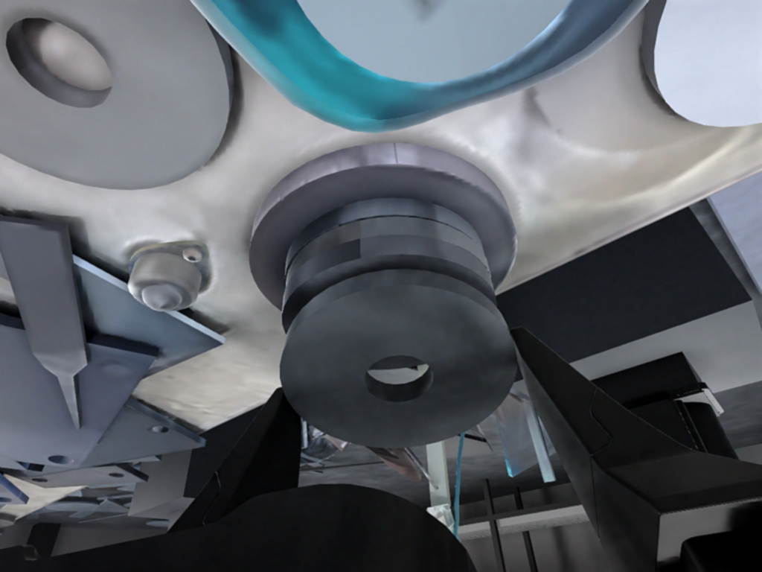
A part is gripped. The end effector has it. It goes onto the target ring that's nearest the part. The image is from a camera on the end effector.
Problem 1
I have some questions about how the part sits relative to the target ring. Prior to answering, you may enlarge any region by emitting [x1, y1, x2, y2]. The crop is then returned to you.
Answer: [190, 70, 610, 490]
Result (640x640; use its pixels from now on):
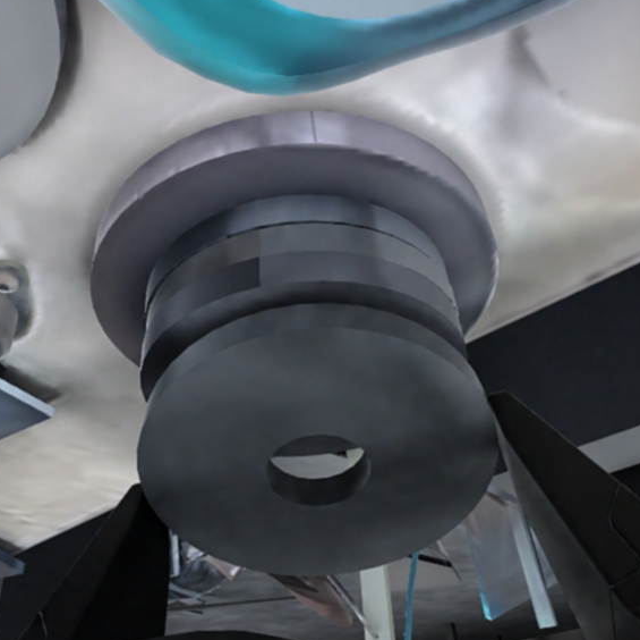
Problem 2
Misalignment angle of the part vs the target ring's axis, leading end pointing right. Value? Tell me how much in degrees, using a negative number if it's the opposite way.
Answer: 1
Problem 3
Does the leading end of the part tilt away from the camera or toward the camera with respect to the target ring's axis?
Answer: Away
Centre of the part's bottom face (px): [316, 445]
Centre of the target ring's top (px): [305, 385]
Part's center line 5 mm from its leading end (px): [317, 462]
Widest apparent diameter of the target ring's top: 328 px
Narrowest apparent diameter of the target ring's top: 174 px
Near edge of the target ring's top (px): [295, 280]
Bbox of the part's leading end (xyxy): [142, 303, 487, 548]
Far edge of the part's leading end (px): [324, 548]
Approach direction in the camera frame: [-0.06, -0.80, 0.59]
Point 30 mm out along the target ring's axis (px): [315, 512]
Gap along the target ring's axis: 15.1 mm
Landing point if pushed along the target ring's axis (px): [310, 385]
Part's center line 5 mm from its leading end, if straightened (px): [317, 466]
